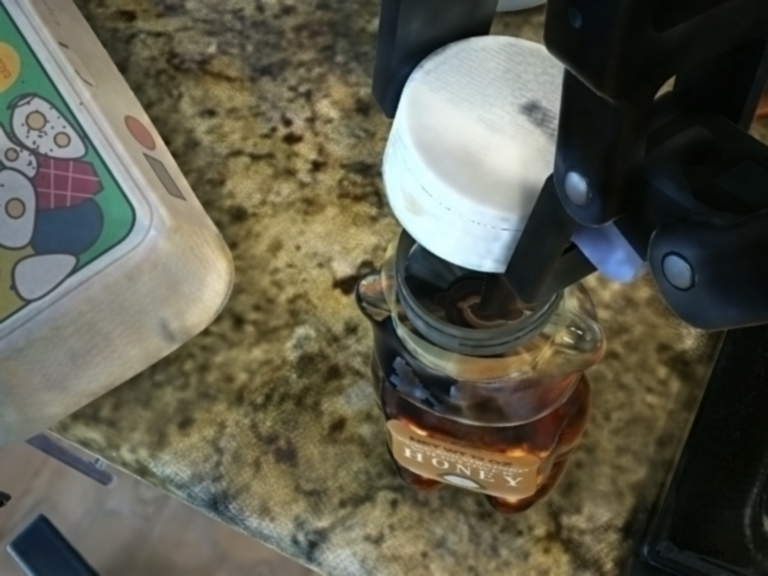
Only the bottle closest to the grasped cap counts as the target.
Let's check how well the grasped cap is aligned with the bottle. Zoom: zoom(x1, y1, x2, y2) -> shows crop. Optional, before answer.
zoom(280, 40, 670, 430)
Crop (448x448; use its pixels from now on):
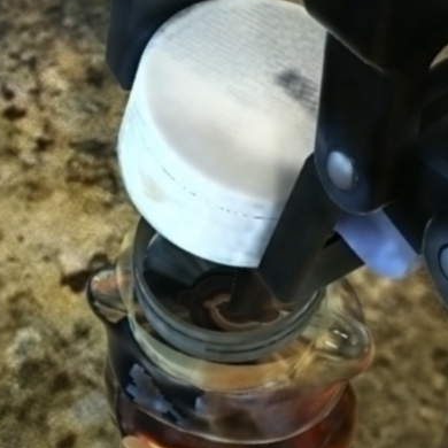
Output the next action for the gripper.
Swing the grasped cap's rear end 13° left and 4° closer to the camera, pivoting on its lower end. Move the grasped cap 12.5 mm closer to the camera. Then slide it straight on.
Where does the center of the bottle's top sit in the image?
[229, 246]
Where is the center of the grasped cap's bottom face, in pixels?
[237, 160]
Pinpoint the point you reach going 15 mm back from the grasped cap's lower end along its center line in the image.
[259, 107]
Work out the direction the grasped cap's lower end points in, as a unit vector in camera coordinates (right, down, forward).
[-0.13, 0.44, 0.89]
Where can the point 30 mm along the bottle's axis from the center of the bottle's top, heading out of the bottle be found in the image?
[231, 156]
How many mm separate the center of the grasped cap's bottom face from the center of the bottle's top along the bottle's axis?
7.6 mm
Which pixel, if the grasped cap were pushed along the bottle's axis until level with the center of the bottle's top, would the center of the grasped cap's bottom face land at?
[236, 182]
